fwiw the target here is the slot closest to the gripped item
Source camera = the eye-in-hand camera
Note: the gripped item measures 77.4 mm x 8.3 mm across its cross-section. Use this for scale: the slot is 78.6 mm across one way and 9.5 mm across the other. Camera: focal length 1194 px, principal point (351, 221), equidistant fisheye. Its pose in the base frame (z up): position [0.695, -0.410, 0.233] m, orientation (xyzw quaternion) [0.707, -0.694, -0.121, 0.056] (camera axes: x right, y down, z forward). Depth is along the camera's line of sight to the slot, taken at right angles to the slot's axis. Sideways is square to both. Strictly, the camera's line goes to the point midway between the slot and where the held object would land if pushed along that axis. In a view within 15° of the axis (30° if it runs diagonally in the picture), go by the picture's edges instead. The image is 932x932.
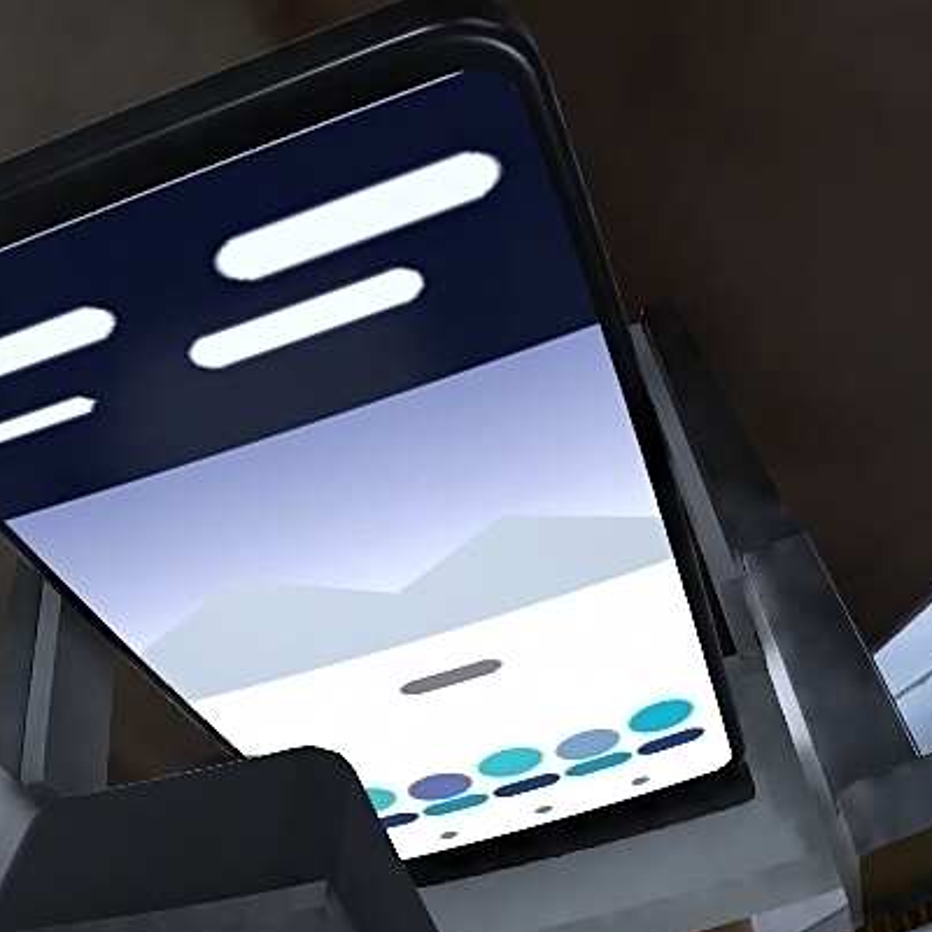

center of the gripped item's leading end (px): (553, 811)
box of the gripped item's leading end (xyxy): [383, 740, 730, 873]
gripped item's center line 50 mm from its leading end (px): (482, 709)
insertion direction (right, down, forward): [0.36, 0.75, 0.55]
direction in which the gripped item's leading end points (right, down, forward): [0.36, 0.72, 0.60]
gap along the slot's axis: 2.6 mm
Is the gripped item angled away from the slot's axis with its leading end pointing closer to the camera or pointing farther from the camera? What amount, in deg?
farther, 3.4°
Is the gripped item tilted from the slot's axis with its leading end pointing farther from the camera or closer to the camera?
farther
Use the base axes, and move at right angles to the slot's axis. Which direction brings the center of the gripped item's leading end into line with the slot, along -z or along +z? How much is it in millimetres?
+z, 3.8 mm
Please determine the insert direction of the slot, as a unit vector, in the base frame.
[-0.86, -0.33, -0.38]
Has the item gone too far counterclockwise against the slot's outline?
Yes
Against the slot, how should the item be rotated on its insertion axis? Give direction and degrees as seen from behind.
Clockwise 1.5°
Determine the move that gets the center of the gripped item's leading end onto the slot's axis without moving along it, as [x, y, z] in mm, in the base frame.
[-1.7, 0.3, 3.8]
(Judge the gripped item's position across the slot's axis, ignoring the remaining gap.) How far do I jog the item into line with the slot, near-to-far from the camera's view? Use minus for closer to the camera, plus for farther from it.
-3.5 mm
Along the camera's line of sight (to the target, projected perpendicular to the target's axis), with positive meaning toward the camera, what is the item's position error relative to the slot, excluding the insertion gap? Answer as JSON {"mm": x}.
{"mm": -3.5}
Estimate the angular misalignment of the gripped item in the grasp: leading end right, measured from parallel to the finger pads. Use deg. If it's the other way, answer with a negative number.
-0.2
